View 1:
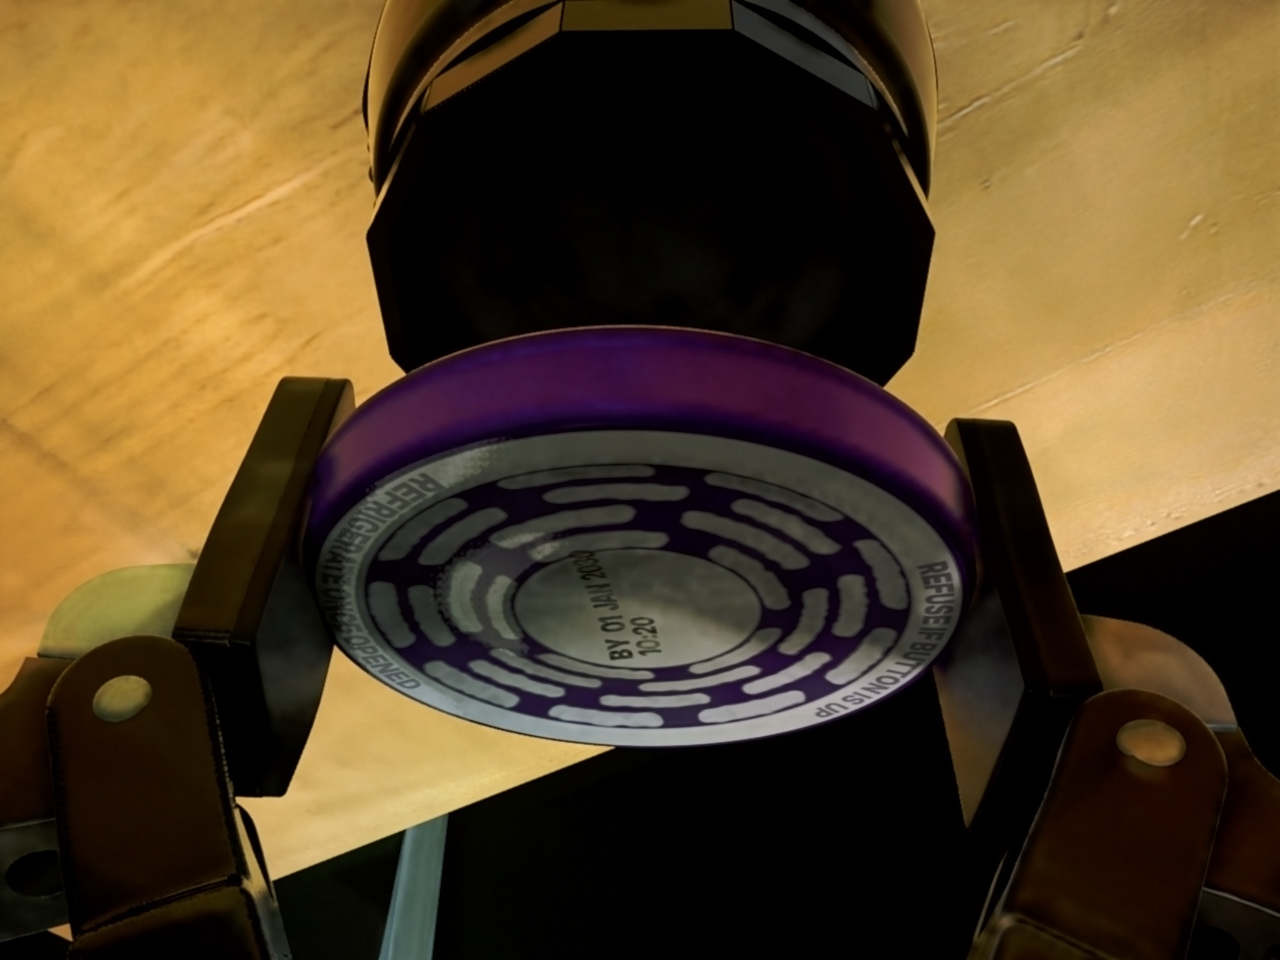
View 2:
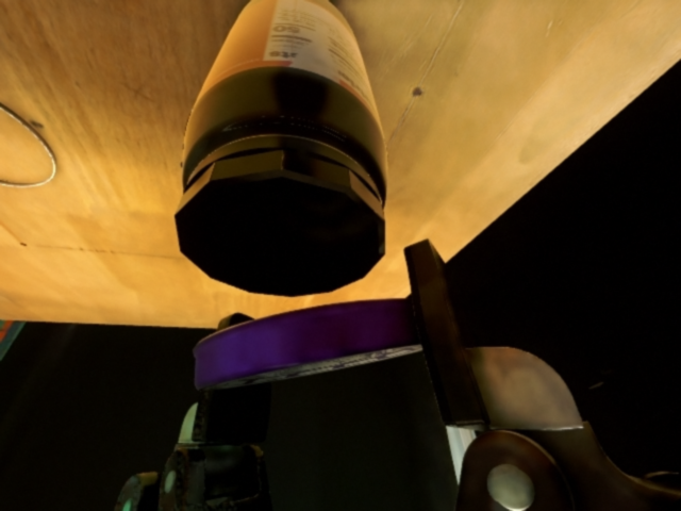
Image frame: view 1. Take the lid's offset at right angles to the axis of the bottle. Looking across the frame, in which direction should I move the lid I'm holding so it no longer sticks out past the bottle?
To the right.

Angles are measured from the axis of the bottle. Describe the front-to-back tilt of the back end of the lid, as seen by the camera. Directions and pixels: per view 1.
Leaning away from the camera

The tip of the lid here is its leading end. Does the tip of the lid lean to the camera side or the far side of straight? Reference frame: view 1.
It leans to the camera side, by 11°.

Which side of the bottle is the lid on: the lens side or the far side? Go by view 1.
the far side

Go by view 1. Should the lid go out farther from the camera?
No

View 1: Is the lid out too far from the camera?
Yes
